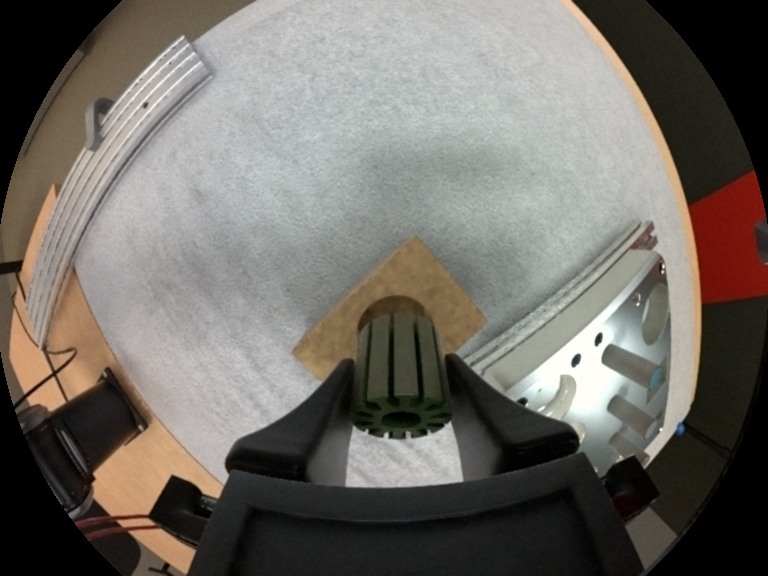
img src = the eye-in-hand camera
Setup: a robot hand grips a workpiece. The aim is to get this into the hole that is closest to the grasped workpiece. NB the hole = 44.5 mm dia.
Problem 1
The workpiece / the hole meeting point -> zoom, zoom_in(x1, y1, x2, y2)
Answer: zoom_in(290, 260, 490, 460)
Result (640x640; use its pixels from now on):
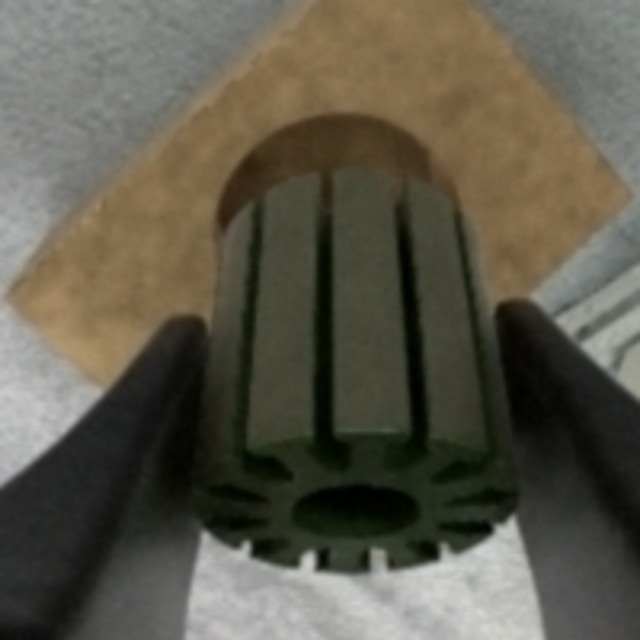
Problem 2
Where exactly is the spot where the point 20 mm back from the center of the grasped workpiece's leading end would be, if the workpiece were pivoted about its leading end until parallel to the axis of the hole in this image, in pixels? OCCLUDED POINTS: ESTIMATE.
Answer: [369, 317]
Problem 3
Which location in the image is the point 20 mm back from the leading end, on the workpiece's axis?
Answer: [353, 370]
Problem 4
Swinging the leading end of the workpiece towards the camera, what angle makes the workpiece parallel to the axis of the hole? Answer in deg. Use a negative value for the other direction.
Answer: -24
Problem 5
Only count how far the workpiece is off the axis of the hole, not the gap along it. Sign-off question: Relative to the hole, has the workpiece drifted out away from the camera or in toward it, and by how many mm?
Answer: In toward the camera, 2 mm
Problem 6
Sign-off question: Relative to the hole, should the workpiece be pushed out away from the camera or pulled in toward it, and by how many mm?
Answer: Out away from the camera, 2 mm
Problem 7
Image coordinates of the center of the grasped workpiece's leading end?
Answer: [350, 265]
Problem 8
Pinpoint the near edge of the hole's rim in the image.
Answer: [298, 120]
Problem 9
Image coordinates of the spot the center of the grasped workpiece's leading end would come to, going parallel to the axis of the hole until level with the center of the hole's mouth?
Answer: [337, 228]
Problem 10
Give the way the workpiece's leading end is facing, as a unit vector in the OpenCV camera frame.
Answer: [0.02, -0.57, 0.82]
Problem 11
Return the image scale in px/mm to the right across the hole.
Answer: 5.7
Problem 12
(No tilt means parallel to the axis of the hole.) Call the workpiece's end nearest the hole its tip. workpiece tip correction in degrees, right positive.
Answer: -13
